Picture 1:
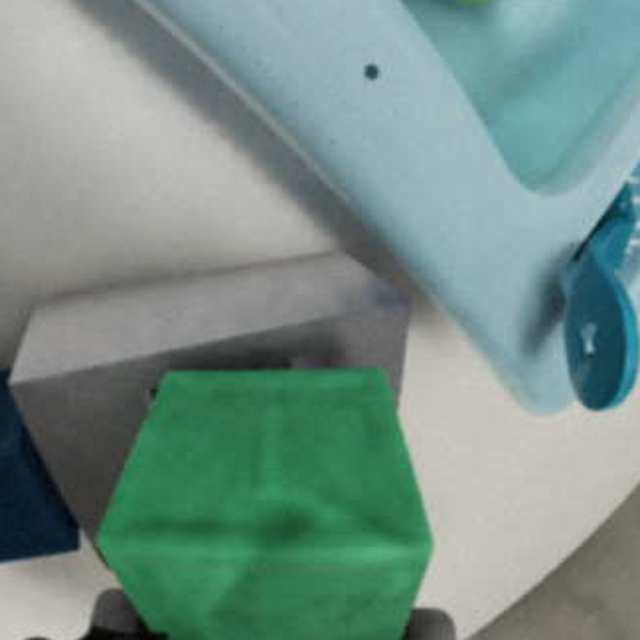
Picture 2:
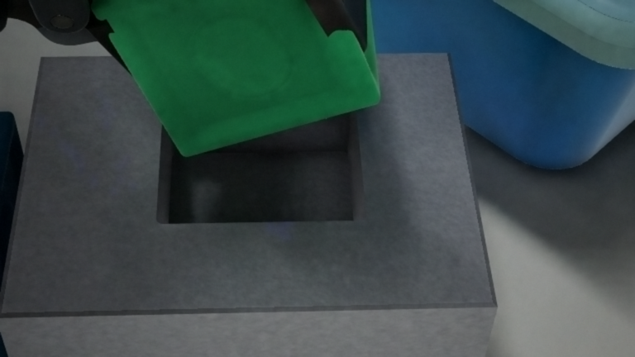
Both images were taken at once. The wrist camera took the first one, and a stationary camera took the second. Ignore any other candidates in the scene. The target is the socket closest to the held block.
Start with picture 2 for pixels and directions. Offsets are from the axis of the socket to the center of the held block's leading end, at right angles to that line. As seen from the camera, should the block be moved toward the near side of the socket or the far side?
near
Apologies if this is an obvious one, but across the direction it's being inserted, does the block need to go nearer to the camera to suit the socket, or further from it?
nearer
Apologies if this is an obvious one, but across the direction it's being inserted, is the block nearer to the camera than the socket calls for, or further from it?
further
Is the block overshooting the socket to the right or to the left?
right
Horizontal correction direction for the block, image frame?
left
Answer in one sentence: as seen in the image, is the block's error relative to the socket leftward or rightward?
Its error is rightward.
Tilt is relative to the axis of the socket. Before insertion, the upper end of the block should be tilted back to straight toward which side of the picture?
Right
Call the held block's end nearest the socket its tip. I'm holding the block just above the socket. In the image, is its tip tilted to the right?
Yes
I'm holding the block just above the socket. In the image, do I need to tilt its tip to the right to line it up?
No
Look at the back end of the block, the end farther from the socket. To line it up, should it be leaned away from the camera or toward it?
Toward it
